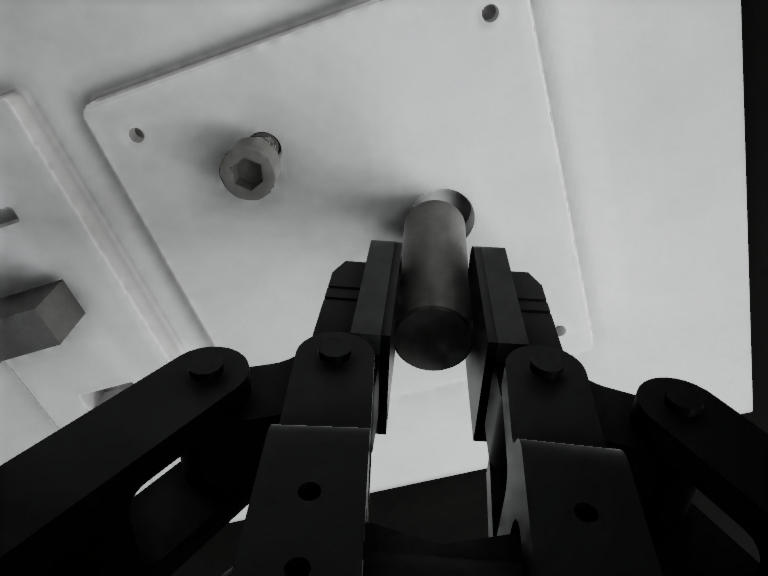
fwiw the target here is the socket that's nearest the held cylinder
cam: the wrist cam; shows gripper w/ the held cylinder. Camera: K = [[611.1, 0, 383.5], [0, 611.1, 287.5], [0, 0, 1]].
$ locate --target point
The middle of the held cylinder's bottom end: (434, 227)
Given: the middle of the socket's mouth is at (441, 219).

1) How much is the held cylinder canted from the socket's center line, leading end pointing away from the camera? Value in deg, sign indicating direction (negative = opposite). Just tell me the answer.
-1.4
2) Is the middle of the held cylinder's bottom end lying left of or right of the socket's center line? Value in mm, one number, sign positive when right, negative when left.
-2.1
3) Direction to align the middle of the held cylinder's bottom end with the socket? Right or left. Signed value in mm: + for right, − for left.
+2.1
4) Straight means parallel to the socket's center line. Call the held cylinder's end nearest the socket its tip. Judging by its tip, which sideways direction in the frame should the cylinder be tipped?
Left
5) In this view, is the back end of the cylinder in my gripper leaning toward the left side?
Yes
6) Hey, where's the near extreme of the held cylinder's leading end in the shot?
(430, 199)
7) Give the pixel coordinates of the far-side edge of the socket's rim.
(445, 248)
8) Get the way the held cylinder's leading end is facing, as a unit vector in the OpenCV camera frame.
[0.08, -0.54, 0.84]
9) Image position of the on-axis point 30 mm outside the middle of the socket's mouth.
(450, 274)
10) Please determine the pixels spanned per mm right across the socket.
3.8
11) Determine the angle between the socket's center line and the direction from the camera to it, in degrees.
24.4°
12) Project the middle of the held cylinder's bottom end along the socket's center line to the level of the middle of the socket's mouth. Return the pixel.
(433, 221)
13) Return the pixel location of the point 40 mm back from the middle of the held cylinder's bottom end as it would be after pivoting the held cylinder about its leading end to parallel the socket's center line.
(445, 308)
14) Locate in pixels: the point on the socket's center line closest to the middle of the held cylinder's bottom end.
(442, 224)
